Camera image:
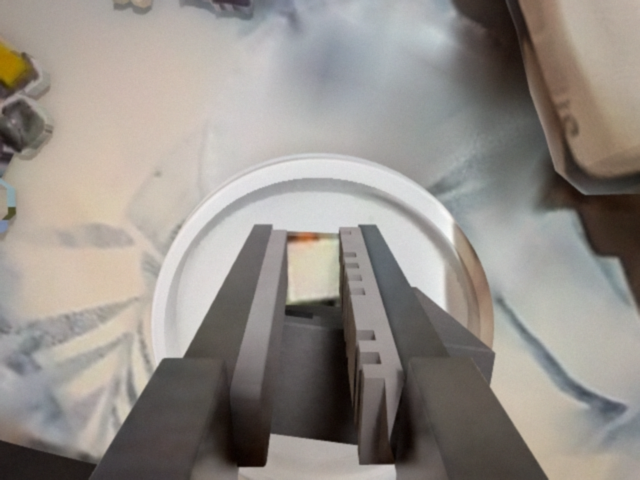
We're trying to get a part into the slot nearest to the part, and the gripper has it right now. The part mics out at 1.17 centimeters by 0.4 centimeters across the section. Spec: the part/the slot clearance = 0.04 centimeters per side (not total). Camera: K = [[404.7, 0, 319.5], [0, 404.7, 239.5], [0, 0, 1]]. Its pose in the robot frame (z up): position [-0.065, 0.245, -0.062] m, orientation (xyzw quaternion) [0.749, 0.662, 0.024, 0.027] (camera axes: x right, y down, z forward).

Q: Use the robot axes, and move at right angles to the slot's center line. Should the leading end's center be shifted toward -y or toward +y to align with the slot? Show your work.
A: Move to the right ≈ -5.9 mm, along [0.25, 0.97, -0.02]
Move away from the viewer ≈ 2.7 mm, along [-0.01, -0.02, -1.00]
y: -5.9 × 0.97 + 2.7 × -0.02 = -5.8 mm
=> -y

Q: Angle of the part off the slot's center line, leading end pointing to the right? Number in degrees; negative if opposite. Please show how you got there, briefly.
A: Leading end at [313, 301]
10 mm back along its center line: [315, 255]
If it were straight, that would be at [319, 253]
The difference has a component of 4.3 px to the left
At about 4.96 px/mm, that's 4.3 / 4.96 = 0.9 mm
Its back end leans asin(0.9 / 10) = 5° that way, so its leading end points to the right
=> 5

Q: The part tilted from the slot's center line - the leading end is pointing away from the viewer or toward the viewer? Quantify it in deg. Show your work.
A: Leading end at [313, 301]
10 mm back along its center line: [315, 255]
If it were straight, that would be at [319, 253]
The difference has a component of 0.9 px toward the viewer
At about 0.56 px/mm, that's 0.9 / 0.56 = 1.6 mm
Its back end leans asin(1.6 / 10) = 9° that way, so its leading end points away from the viewer
=> Away, 9°

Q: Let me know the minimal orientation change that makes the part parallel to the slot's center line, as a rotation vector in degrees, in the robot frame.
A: [-2, -9, -5]

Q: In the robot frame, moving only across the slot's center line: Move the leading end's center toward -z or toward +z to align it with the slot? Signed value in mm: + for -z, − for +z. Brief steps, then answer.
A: Move to the right ≈ -5.9 mm, along [0.25, 0.97, -0.02]
Move away from the viewer ≈ 2.7 mm, along [-0.01, -0.02, -1.00]
z: -5.9 × -0.02 + 2.7 × -1.0 = -2.6 mm
=> 2.6

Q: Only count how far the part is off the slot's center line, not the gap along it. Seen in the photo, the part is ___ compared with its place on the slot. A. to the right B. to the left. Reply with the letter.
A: A

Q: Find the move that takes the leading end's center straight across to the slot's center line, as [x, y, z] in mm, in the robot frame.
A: [-1.5, -5.8, -2.5]

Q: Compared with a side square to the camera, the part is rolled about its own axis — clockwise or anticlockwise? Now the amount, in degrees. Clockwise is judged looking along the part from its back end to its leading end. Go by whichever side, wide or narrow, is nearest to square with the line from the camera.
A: Anticlockwise, 1°

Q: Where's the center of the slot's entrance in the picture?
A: [283, 312]

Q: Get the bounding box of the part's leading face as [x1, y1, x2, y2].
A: [284, 297, 342, 306]

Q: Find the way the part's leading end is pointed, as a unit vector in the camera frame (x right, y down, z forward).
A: [-0.05, 0.97, 0.23]

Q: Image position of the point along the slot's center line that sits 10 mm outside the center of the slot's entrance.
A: [289, 265]

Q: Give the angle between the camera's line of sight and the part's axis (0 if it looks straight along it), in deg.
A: 68°

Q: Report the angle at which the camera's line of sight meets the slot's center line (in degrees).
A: 75°

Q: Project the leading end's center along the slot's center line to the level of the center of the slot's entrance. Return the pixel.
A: [311, 319]

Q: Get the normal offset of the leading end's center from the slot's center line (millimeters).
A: 6.5 mm
